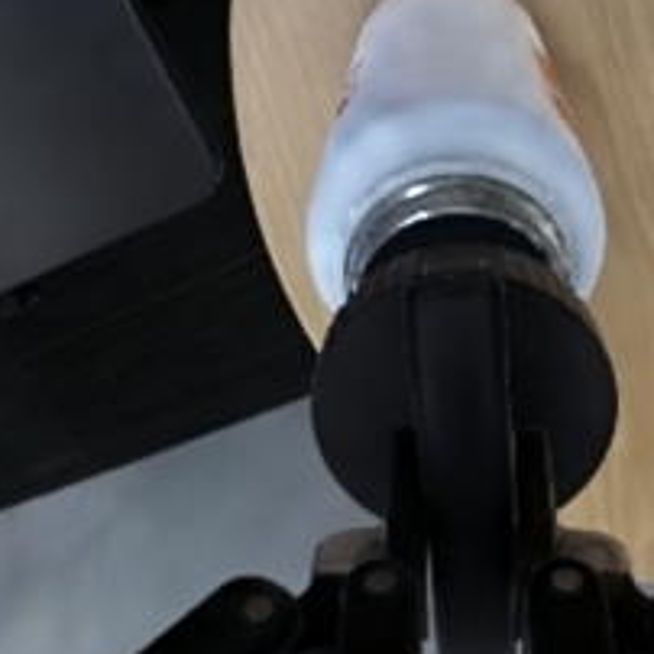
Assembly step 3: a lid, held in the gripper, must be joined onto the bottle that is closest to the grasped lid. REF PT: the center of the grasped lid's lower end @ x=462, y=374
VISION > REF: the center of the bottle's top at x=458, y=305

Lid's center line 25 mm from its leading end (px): x=465, y=426
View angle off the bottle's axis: 31.0°
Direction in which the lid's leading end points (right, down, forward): [-0.01, -0.30, 0.95]
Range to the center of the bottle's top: 25.0 cm
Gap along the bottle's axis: 30.8 mm
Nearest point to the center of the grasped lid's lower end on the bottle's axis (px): x=460, y=371
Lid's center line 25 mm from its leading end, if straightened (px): x=465, y=440
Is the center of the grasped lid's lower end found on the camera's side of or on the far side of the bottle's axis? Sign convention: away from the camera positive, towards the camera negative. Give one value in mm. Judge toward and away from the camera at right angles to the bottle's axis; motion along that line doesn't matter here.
0.8
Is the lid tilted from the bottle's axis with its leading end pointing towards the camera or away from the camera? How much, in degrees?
8.7° away
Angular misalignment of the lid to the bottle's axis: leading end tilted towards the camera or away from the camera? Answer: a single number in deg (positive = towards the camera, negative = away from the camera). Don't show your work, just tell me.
-8.7
